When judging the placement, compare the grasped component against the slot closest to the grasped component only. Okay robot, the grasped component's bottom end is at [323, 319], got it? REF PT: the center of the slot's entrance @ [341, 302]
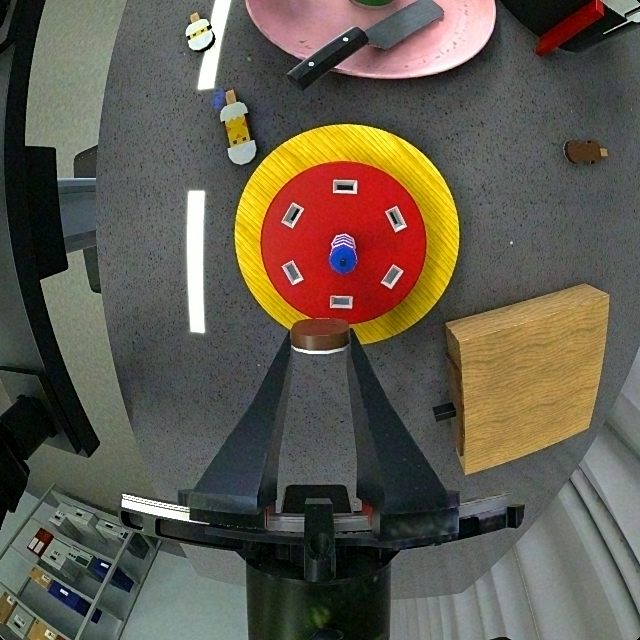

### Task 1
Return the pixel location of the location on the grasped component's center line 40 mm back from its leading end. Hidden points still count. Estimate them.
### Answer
[319, 338]

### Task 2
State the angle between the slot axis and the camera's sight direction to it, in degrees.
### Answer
18 degrees

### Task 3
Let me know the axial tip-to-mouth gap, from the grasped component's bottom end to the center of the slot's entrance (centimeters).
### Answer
2.71 cm

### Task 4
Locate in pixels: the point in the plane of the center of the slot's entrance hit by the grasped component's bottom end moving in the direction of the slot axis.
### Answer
[325, 304]

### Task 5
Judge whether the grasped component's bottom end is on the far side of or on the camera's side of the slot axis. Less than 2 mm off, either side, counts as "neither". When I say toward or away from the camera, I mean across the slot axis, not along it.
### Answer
Far side

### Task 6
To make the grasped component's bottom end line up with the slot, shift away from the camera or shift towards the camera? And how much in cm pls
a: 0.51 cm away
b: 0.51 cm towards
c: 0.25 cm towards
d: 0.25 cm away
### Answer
c

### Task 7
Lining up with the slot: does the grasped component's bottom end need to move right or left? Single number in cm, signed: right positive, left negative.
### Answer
0.98

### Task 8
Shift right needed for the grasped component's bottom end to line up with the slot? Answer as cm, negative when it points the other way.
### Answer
0.98

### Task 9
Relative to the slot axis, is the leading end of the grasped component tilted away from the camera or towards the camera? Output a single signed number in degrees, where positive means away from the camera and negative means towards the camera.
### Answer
9

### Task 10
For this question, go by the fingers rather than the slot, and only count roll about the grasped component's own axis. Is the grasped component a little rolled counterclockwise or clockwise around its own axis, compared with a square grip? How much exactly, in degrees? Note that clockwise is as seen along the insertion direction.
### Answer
Counterclockwise, 3 degrees
